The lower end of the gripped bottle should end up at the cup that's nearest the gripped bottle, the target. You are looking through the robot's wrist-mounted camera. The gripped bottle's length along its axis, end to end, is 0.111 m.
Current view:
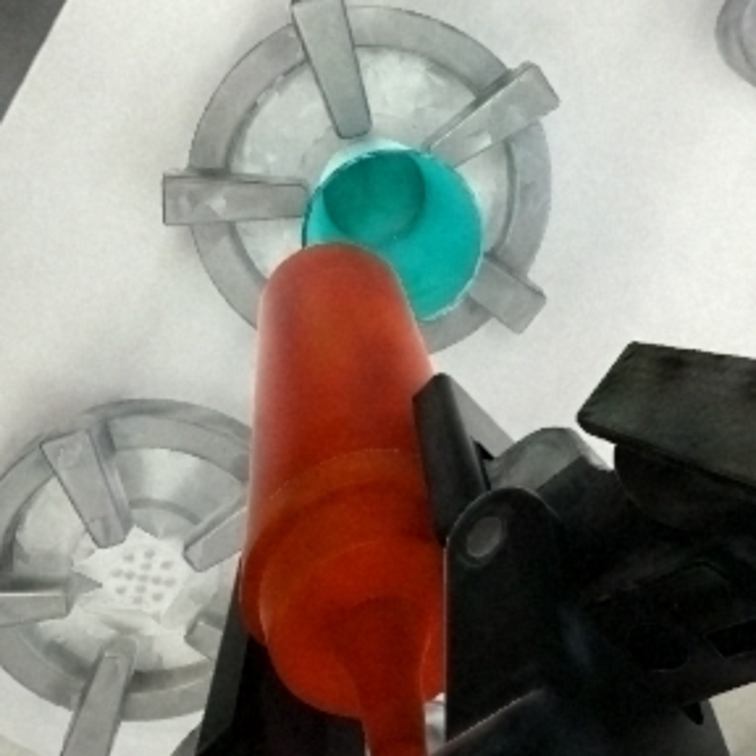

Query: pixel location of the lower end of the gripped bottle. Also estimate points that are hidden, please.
x=333, y=309

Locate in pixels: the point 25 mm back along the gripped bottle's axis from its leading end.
x=338, y=357

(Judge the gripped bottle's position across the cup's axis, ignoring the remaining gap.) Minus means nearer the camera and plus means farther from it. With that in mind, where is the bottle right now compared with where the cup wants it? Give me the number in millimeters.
+10 mm

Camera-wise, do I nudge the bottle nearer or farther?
nearer

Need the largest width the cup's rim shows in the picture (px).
176 px

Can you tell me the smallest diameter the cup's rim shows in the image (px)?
168 px

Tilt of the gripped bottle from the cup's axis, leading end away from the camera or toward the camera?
Toward

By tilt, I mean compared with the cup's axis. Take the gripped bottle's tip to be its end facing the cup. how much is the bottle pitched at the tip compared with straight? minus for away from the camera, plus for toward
+4°

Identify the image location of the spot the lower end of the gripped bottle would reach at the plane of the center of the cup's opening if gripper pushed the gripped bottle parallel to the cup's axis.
x=331, y=290

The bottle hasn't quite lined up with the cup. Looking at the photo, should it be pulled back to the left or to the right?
It should be pulled back to the right.

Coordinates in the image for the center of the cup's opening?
x=394, y=240

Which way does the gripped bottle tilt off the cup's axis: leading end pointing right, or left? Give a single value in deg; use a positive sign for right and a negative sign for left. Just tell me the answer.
-1

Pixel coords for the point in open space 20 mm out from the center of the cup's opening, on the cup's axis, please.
x=403, y=261
